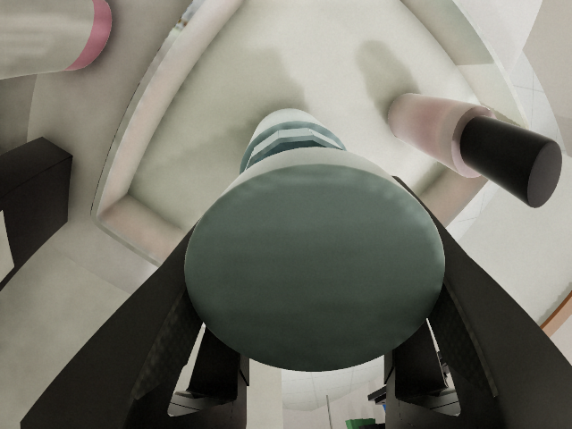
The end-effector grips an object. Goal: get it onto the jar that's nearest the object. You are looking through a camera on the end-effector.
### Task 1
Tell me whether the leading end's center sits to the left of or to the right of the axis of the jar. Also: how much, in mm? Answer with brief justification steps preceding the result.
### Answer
Leading end at (314, 250), jar at (300, 195)
Gap along the axis ≈ 26.6 mm
Pushed straight on, it lands at (302, 195)
Its miss has a component of 1.7 px to the right
Scale that way ≈ 3.39 px/mm
Offset = 1.7 / 3.39 = 0.5 mm
Answer: Right, 0.5 mm
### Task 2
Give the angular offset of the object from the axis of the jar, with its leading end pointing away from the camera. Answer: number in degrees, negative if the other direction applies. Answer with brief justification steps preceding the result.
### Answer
If it were straight, the object would be seen about 38° from end-on
It's seen about 33° from end-on
Its back end leans 38 - 33 = 5° nearer to the camera, so its leading end points further from the camera
Answer: 5
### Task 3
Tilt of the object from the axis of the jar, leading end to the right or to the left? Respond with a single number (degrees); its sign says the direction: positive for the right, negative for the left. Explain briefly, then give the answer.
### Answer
Leading end at (314, 250)
10 mm back along its center line: (314, 282)
If it were straight, that would be at (321, 285)
The difference has a component of 5.8 px to the left
At about 5.89 px/mm, that's 5.8 / 5.89 = 1.0 mm
Its back end leans asin(1.0 / 10) = 6° that way, so its leading end points to the right
Answer: 6
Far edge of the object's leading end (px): (326, 319)
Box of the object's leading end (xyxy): [214, 146, 413, 319]
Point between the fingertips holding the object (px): (312, 193)
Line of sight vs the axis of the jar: 25 deg
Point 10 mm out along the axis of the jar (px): (303, 211)
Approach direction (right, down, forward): [-0.04, -0.48, 0.88]
